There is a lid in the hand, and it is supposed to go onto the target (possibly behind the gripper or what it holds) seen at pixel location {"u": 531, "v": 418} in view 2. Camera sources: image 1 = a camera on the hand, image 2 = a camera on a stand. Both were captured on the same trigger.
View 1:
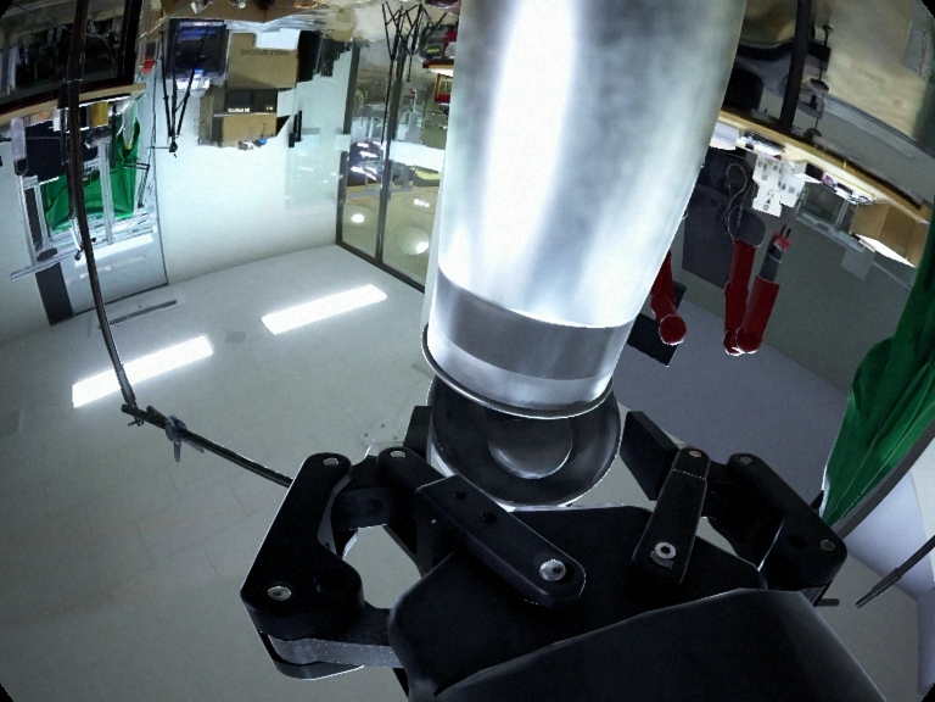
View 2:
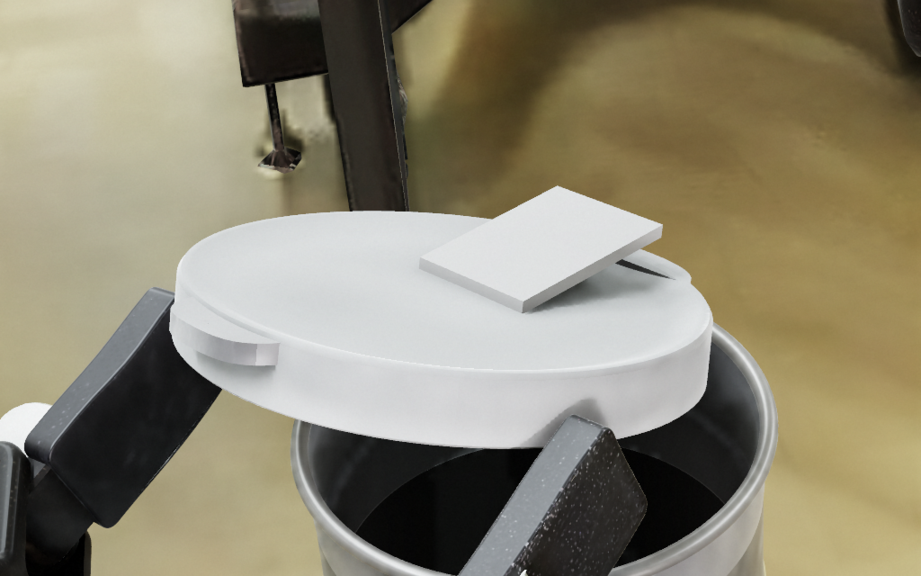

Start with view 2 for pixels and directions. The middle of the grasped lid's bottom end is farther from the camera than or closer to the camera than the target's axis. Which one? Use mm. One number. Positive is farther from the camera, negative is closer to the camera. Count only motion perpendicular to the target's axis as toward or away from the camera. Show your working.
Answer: View 2: leading end at (439, 356), target at (531, 418)
View 1: leading end at (528, 408), target at (519, 351)
Let g be the gap along the axis, d the offset away from view 2's camera, and s the offset to the right in view 2
s ≈ -14.3 mm
In view 2 it looks 11.3 mm out along the axis: 0.77 g + 0.64 d + 0.02 s = 11.3
In view 1 it looks 22.1 mm out along the axis: 0.86 g - 0.46 d - 0.23 s = 22.1
Solving: g = 19.2 mm, d = -5.0 mm
Answer: -5.0

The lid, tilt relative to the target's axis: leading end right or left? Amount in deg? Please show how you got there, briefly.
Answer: Leading end at (439, 356)
20 mm back along its center line: (451, 238)
If it were straight, that would be at (428, 256)
The difference has a component of 23.7 px right
At about 6.28 px/mm, that's 23.7 / 6.28 = 3.8 mm
Its rear end leans asin(3.8 / 20) = 11° that way, so its leading end points left
Answer: 11° left

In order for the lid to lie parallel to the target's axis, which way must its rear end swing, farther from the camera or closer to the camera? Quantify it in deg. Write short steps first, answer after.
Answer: If it were straight, the lid would be seen about 52° from end-on
It's seen about 71° from end-on
Its rear end leans 71 - 52 = 19° farther from the camera, so its leading end points closer to the camera
Answer: 19° closer
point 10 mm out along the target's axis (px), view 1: (514, 370)
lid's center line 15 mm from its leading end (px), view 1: (521, 423)
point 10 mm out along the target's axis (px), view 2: (528, 372)
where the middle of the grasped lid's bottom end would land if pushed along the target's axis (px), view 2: (449, 446)
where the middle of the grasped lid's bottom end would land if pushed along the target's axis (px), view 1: (541, 372)
